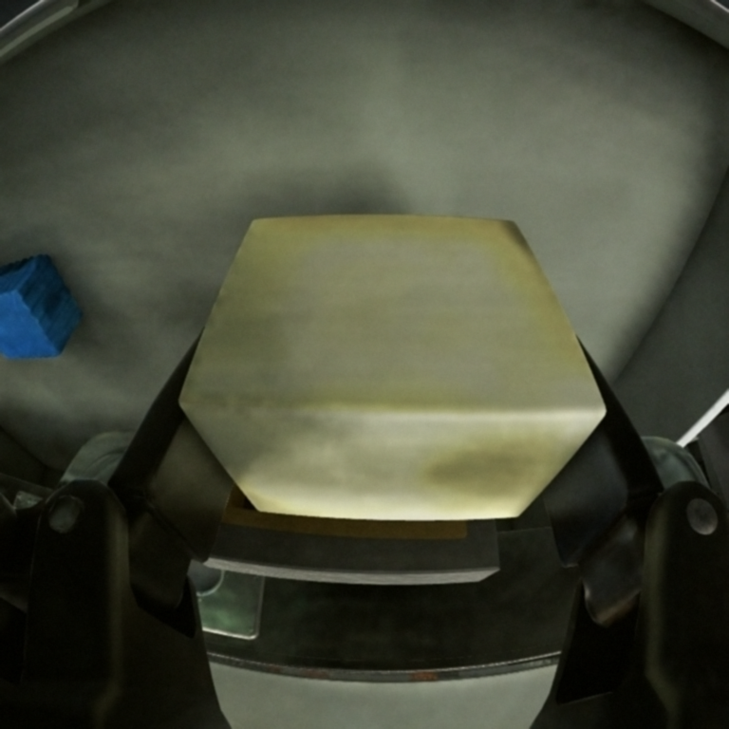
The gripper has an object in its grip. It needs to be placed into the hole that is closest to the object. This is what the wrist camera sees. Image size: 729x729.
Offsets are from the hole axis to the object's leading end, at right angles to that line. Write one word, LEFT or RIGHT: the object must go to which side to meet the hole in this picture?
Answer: LEFT

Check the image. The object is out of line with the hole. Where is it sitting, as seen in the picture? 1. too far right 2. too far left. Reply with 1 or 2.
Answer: 1

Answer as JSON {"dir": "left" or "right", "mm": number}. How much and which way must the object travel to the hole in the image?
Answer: {"dir": "left", "mm": 12.1}

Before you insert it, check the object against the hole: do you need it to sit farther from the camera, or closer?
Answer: Farther
